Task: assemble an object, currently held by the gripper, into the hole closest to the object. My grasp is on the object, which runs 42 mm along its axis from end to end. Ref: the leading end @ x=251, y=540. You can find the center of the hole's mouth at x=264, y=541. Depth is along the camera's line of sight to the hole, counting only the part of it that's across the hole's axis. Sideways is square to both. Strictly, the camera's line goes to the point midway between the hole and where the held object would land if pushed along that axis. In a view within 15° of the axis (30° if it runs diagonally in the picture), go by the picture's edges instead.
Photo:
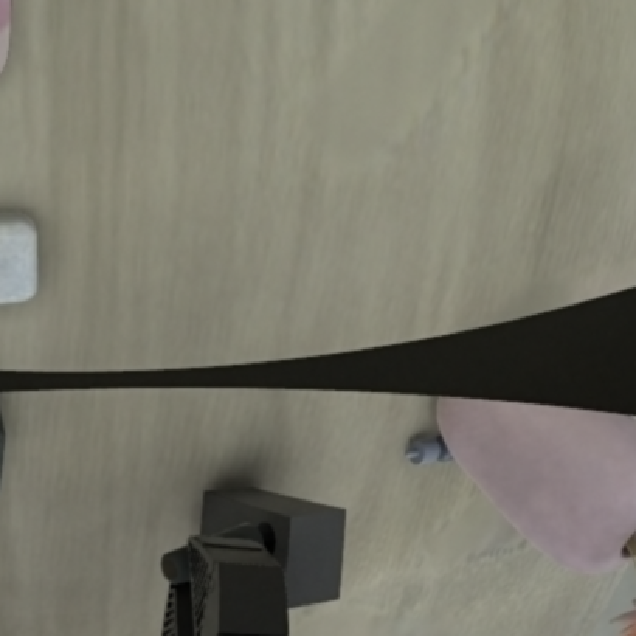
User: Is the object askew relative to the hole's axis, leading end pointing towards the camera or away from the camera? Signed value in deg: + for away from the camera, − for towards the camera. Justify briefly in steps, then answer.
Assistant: If it were straight, the object would be seen about 62° from end-on
It's seen about 53° from end-on
Its tail end leans 62 - 53 = 9° towards the camera, so its leading end points away from the camera
So: 9

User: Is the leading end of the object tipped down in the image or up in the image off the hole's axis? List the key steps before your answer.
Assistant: Leading end at x=251, y=540
30 mm back along its center line: x=193, y=558
If it were straight, that would be at x=186, y=546
The difference has a component of 12.5 px down in the image
At about 2.1 px/mm, that's 12.5 / 2.1 = 6.0 mm
Its tail end leans asin(6.0 / 30) = 12° that way, so its leading end points up in the image
So: up

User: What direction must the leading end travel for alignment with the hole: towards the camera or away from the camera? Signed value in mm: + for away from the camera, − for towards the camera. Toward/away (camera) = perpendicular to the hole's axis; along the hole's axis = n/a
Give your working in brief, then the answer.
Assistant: Leading end at x=251, y=540, hole at x=264, y=541
Gap along the axis ≈ 7.5 mm
Pushed straight in, it lands at x=266, y=538
Its miss has a component of 2.7 px towards the camera
Scale that way ≈ 1.13 px/mm
Offset = 2.7 / 1.13 = 2.4 mm
So: 2.4

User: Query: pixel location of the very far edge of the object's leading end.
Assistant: x=238, y=542

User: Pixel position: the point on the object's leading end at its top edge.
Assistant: x=246, y=522

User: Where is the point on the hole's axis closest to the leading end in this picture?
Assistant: x=248, y=543
